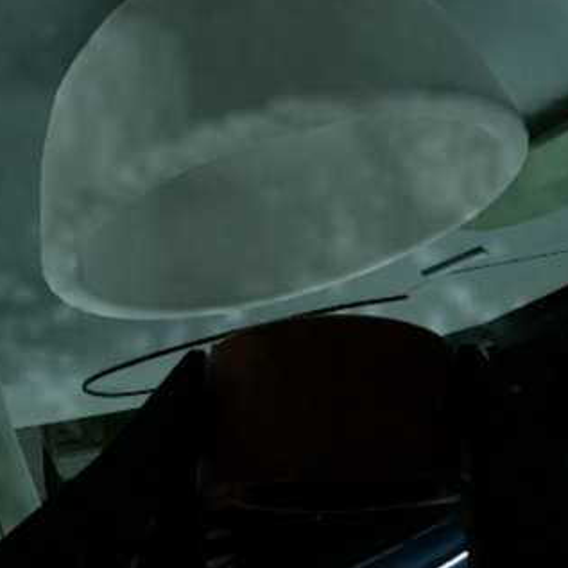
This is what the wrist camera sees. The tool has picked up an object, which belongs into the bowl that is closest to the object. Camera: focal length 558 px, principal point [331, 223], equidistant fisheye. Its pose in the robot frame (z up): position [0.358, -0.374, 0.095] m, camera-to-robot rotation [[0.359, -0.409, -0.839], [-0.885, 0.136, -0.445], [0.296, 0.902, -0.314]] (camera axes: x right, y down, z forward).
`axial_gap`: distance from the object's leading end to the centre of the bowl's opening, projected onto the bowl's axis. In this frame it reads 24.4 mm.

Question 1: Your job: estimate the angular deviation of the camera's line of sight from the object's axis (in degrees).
69

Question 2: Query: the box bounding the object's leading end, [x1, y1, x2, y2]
[206, 309, 454, 402]

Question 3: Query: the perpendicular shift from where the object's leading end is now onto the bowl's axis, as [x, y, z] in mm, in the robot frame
[4.1, 0.9, 0.0]

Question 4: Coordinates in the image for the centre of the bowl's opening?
[298, 243]

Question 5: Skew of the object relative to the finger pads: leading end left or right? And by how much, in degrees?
1° left

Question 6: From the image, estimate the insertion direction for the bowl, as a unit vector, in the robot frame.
[0.00, 0.00, -1.00]

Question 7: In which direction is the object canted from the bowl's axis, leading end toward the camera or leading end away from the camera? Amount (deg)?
18° away

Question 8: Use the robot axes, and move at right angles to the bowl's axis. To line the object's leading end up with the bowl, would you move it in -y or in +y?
+y

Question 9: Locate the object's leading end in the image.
[331, 365]

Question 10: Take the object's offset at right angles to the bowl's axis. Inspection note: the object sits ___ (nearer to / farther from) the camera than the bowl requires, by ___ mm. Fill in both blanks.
Farther from, 4 mm

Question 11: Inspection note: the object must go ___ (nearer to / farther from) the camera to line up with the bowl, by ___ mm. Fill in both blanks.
Nearer to, 4 mm

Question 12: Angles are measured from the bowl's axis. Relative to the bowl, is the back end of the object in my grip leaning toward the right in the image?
No

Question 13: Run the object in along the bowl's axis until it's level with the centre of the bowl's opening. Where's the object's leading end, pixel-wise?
[295, 250]
